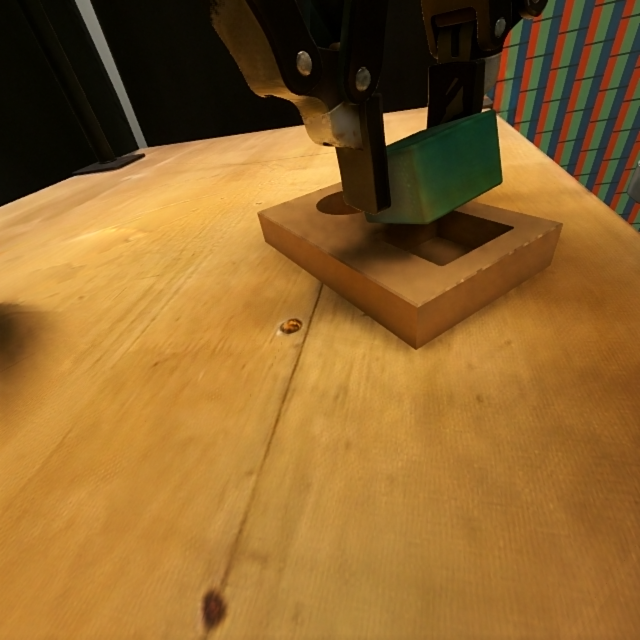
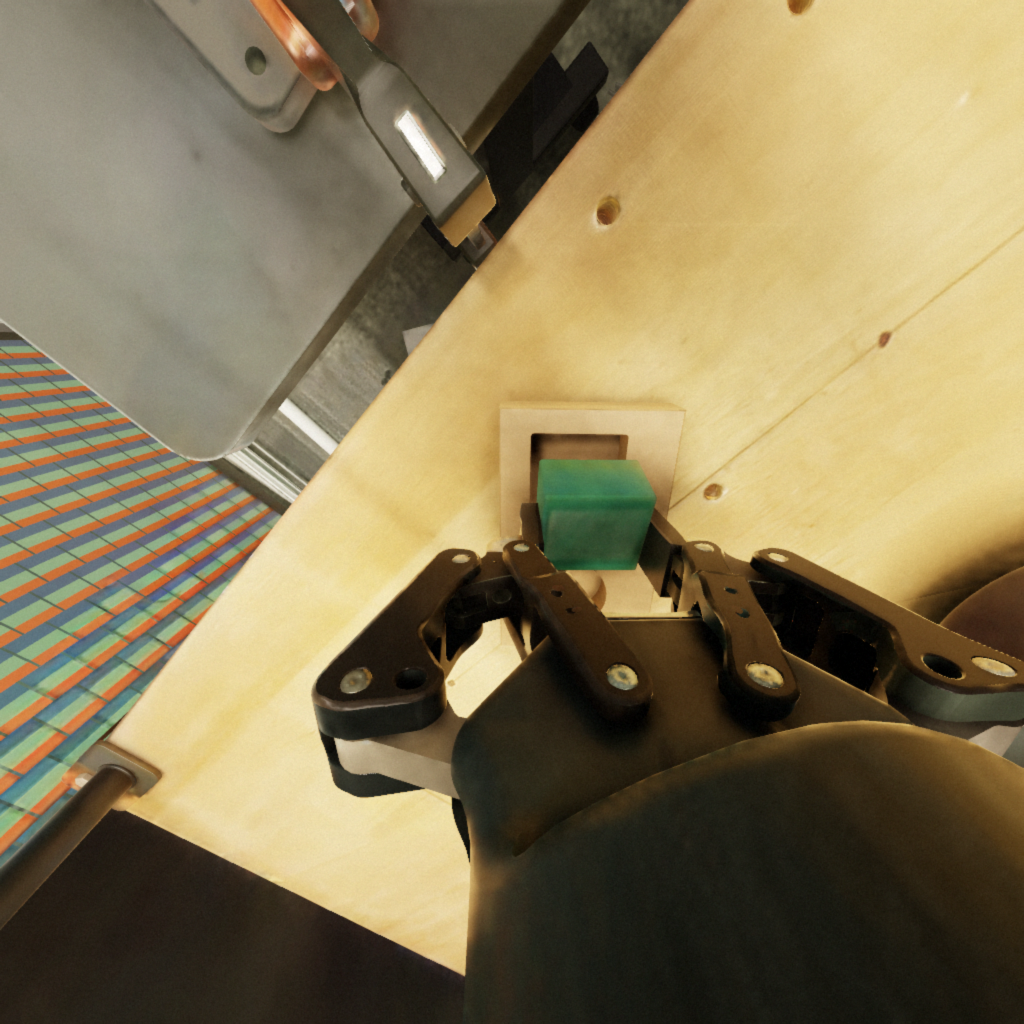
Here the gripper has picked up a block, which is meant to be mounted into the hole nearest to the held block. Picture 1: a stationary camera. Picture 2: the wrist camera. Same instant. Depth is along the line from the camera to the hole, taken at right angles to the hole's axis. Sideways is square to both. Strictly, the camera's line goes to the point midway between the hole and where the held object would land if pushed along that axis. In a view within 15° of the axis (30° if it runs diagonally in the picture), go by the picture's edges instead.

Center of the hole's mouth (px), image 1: (440, 231)
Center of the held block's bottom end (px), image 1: (430, 205)
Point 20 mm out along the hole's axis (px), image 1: (443, 183)
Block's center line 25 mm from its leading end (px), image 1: (417, 139)
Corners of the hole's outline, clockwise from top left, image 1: (371, 236), (439, 206), (515, 227), (441, 267)
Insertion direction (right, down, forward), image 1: [0.15, 0.77, 0.62]
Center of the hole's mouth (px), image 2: (576, 477)
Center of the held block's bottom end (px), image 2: (582, 496)
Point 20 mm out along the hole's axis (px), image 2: (581, 493)
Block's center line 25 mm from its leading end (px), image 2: (593, 535)
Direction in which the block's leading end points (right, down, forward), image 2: [-0.02, -0.62, 0.79]
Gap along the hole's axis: 11.1 mm
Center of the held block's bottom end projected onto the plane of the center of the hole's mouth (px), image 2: (579, 487)
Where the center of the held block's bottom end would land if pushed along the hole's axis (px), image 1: (428, 230)
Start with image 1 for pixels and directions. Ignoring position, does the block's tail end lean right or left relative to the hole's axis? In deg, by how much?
Left, 13°
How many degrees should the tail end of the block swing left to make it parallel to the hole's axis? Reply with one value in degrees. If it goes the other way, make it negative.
-13
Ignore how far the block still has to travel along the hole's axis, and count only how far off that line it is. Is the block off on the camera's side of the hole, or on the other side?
the other side
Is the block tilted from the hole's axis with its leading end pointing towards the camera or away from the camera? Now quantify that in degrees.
Towards, 6°
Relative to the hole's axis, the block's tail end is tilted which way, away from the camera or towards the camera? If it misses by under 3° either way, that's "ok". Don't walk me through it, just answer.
Away
